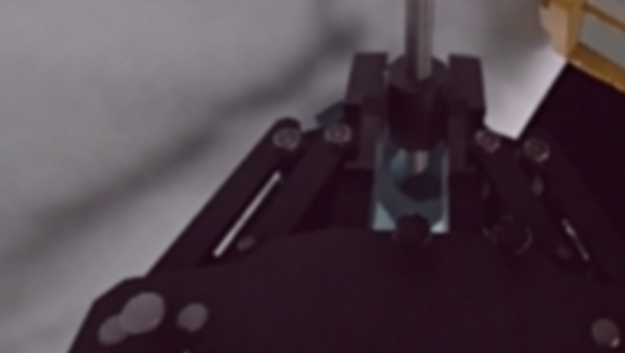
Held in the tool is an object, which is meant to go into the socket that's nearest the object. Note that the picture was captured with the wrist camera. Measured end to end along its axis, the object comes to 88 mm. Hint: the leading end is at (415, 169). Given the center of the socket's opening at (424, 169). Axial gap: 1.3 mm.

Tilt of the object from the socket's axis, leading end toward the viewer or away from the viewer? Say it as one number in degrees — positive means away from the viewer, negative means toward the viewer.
-18
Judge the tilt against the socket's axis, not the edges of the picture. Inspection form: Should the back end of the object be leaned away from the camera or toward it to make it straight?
The back end should be leaned 18° toward the camera.
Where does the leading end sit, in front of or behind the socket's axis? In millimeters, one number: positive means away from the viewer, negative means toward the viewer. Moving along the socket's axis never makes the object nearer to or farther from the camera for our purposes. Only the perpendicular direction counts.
0
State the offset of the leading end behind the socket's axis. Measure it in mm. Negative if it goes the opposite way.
0
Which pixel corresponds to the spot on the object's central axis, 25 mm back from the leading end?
(417, 103)
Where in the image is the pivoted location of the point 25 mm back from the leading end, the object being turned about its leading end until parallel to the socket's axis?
(415, 129)
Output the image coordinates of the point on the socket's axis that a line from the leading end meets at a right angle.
(424, 167)
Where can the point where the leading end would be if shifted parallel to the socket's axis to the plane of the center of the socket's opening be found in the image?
(415, 171)
